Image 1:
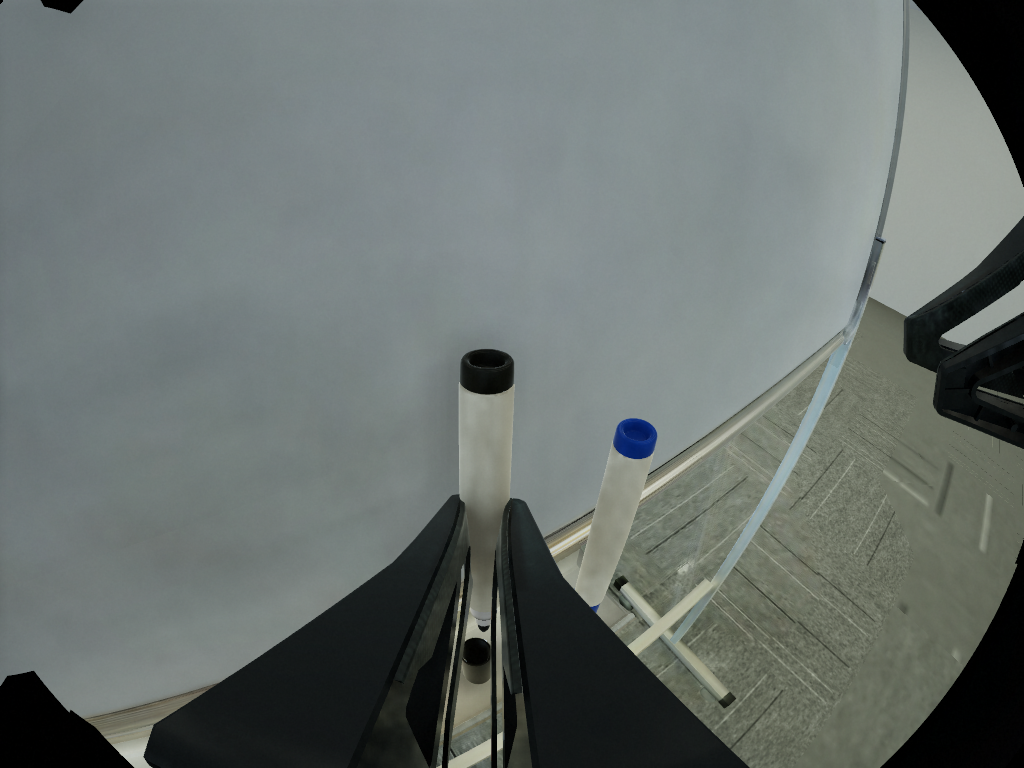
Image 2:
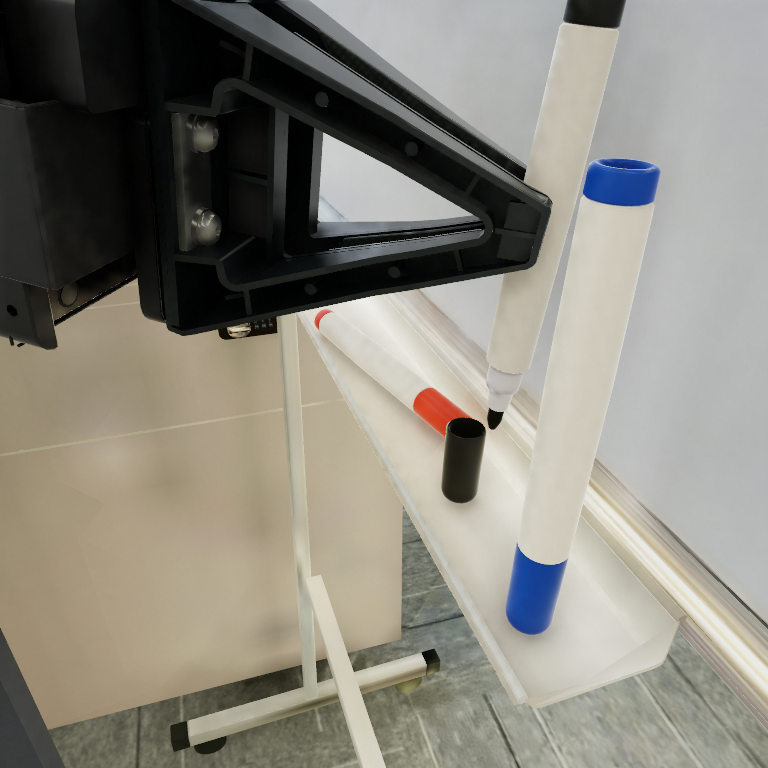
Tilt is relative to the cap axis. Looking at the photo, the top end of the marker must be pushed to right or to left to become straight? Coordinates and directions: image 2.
left

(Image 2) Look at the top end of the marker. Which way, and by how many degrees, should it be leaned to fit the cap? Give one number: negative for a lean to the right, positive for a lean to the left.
+6°

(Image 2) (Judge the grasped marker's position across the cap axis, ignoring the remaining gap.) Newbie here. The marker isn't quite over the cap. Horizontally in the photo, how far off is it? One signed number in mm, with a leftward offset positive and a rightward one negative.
-6.6 mm

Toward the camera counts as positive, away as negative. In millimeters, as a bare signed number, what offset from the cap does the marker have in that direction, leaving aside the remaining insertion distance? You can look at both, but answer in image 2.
2.9

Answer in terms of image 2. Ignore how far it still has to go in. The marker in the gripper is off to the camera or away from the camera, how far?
To the camera, 2.9 mm.

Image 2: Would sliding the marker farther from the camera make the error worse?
No
